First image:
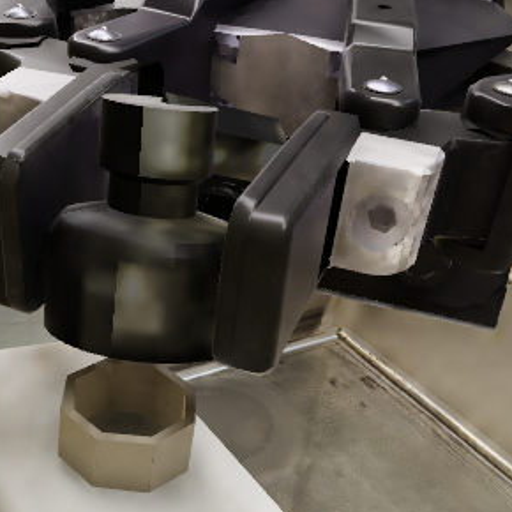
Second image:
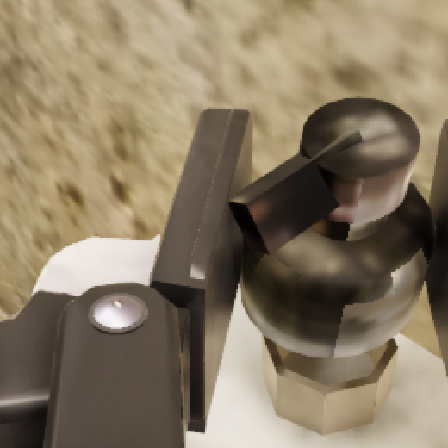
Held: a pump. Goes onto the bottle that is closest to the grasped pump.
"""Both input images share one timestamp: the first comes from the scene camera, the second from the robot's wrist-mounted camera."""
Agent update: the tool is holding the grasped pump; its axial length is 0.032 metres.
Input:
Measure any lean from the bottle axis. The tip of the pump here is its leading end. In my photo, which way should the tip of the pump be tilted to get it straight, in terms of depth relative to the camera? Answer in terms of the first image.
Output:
Away from the camera

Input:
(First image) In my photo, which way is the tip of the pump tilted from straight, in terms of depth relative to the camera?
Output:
Toward the camera

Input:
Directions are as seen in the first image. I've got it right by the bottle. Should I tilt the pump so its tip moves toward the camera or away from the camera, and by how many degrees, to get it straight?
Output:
Tip away from the camera, 12°
